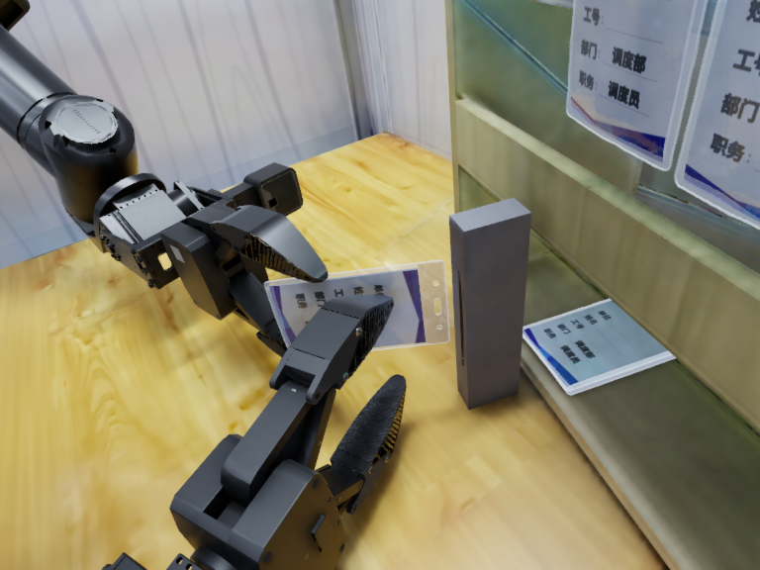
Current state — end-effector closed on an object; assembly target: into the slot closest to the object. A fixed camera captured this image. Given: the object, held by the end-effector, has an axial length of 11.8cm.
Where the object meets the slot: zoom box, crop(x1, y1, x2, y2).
crop(260, 240, 510, 490)
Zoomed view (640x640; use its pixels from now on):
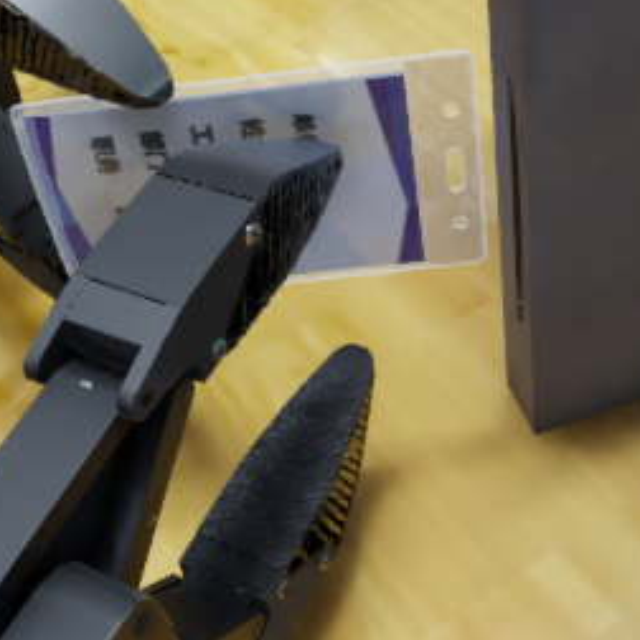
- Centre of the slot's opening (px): x=517, y=213
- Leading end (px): x=481, y=164
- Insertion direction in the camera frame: [0.95, -0.28, 0.14]
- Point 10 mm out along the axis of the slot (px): x=483, y=224
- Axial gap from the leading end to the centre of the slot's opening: 8.8 mm
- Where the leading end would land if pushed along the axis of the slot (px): x=512, y=155
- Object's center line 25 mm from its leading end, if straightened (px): x=392, y=192
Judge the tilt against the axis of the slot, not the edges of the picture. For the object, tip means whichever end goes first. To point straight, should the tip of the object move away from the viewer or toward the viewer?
away
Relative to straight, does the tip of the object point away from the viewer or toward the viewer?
toward
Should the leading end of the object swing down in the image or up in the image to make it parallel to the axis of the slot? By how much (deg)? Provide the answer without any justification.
11 degrees up
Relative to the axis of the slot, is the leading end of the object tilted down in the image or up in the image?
Down
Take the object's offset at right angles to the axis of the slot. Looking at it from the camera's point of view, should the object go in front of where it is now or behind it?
behind
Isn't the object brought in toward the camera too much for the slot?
Yes
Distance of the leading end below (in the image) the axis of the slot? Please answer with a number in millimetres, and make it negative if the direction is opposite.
-15.3
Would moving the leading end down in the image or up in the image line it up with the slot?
Down
